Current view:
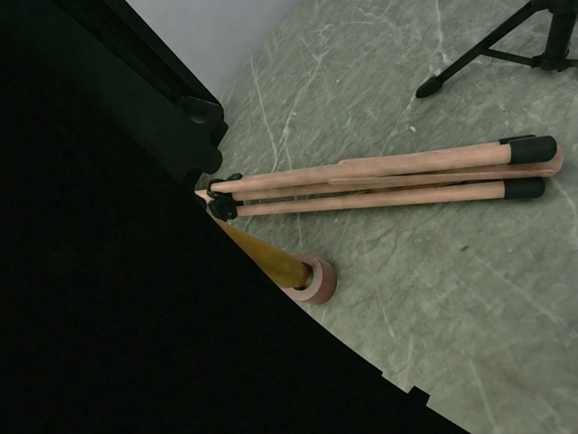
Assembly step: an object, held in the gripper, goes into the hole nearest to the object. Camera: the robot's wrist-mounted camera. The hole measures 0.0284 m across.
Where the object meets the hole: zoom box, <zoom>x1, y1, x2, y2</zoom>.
<zoom>220, 230, 330, 340</zoom>
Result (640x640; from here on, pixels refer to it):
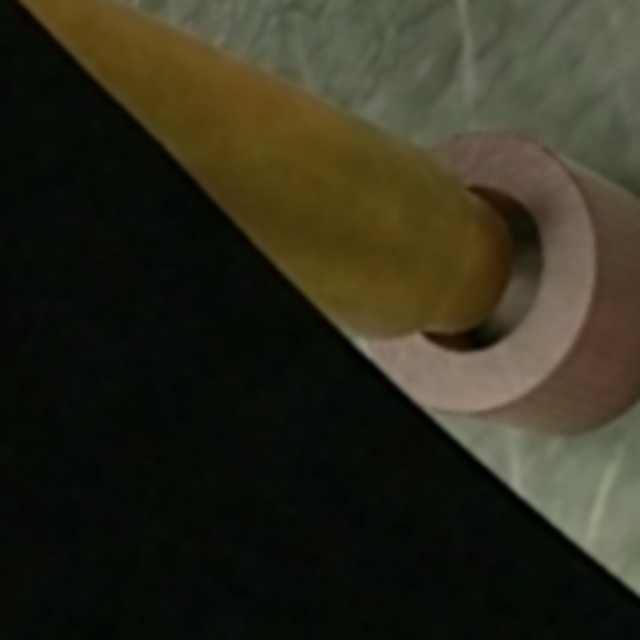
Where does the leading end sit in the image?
[453, 262]
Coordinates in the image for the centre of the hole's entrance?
[469, 267]
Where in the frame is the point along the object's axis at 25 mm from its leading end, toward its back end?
[376, 236]
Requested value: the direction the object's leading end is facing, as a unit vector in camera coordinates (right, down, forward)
[0.51, 0.34, 0.79]
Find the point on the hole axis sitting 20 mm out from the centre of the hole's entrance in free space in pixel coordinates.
[405, 243]
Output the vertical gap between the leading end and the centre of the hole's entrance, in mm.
2.5
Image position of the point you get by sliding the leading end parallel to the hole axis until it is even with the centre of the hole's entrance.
[461, 265]
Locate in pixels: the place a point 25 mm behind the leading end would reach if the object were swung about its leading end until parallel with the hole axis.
[371, 231]
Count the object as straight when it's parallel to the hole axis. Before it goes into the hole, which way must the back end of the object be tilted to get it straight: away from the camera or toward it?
The back end must be tilted 3° away from the camera.
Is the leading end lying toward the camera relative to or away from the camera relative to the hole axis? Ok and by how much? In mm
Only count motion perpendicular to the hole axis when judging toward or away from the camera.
1.7 mm away
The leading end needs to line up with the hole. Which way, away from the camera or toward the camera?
toward
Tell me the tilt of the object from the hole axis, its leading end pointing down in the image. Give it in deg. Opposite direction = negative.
-1
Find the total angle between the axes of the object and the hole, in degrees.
3
